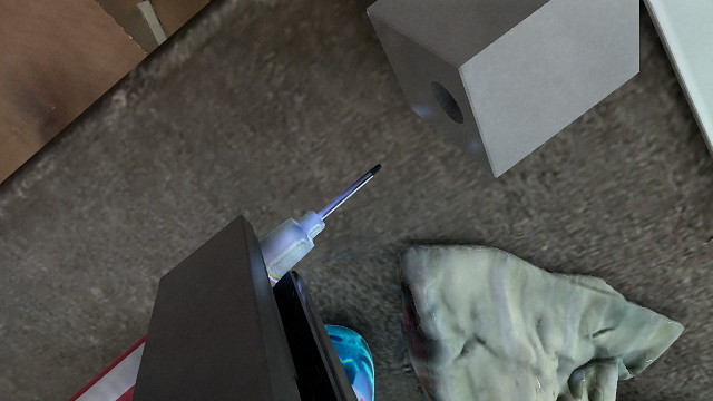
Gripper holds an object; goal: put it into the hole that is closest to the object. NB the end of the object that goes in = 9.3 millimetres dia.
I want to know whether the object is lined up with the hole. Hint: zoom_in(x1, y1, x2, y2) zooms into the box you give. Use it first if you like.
zoom_in(230, 0, 540, 310)
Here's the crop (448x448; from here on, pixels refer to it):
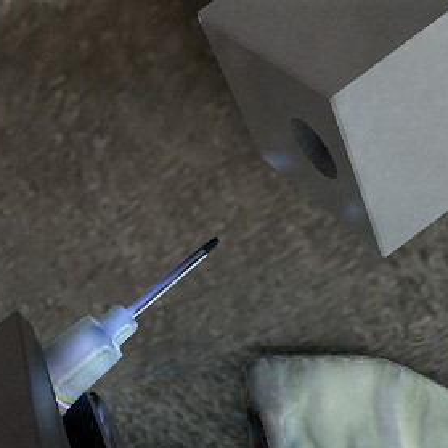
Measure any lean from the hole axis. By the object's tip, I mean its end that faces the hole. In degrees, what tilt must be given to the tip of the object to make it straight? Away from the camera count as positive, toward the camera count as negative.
-4°
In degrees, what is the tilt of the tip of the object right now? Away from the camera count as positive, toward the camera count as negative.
+4°
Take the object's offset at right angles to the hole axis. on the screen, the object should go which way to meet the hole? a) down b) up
b
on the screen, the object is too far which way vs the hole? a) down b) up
a
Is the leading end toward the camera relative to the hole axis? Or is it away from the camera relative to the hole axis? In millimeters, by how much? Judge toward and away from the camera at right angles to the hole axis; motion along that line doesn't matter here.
2.1 mm toward
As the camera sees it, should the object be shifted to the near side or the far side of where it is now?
the far side
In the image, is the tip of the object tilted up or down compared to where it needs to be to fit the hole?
up
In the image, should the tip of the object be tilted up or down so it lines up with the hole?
down
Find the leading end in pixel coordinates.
(218, 238)
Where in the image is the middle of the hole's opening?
(313, 148)
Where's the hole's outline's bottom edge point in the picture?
(335, 179)
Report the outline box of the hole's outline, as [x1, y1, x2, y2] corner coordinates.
[290, 117, 337, 179]
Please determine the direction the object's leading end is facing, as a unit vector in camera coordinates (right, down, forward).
[0.76, -0.65, 0.09]
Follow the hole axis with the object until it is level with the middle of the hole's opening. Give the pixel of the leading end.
(325, 159)
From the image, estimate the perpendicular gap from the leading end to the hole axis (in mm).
3.3
